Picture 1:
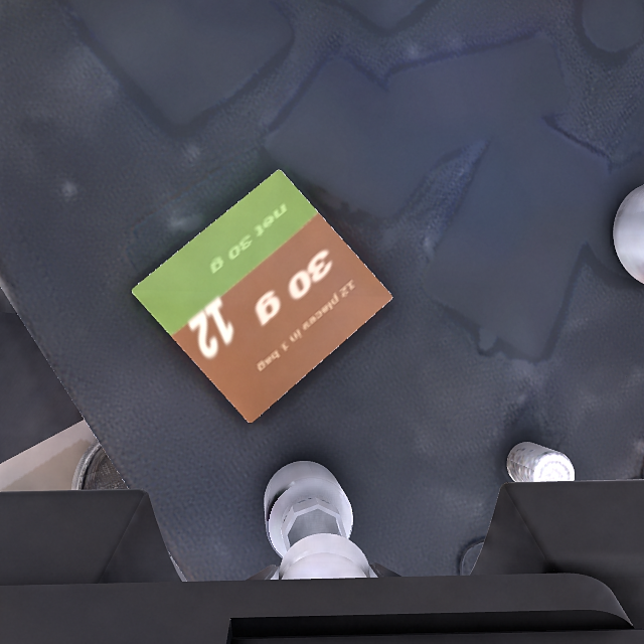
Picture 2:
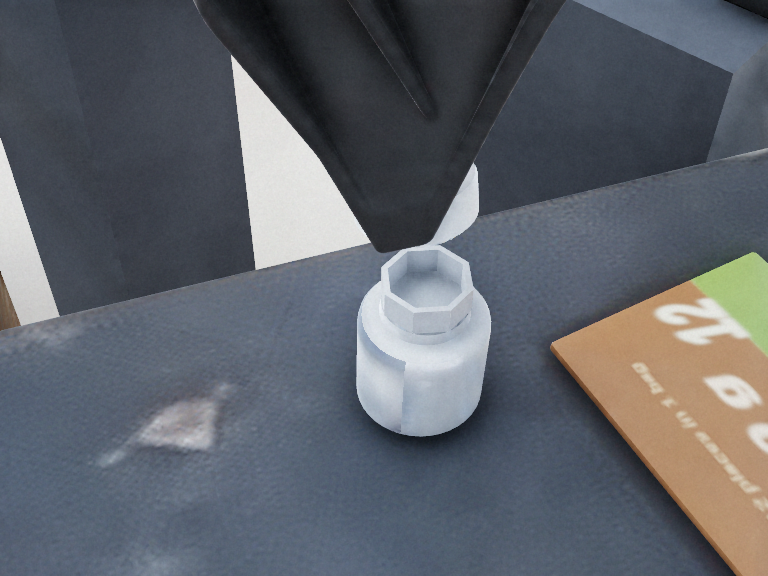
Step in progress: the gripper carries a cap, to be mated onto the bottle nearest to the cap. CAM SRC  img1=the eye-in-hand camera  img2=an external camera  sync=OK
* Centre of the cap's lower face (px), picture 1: [324, 573]
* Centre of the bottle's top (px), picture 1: [315, 537]
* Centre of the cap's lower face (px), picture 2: [416, 215]
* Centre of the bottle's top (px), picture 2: [427, 278]
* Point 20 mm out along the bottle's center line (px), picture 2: [430, 216]
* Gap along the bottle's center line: 19.4 mm
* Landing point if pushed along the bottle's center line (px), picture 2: [413, 276]
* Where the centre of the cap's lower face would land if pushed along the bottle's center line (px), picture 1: [315, 546]

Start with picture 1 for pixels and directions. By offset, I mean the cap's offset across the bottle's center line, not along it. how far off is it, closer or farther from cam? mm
farther, 2.9 mm

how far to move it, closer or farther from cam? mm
closer, 2.9 mm

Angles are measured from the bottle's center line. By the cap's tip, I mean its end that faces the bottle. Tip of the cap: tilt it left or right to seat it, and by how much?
Left by 10.8°

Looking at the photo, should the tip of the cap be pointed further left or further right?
It should be pointed further left.

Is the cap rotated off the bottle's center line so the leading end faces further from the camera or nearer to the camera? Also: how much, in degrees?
Nearer, 5.1°

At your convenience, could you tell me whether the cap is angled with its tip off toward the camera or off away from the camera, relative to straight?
Toward

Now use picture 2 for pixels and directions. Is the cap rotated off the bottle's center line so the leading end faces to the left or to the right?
Right

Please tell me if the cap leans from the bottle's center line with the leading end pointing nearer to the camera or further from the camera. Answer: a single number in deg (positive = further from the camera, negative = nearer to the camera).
-9.7

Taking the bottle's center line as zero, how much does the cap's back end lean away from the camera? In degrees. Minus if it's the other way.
9.7
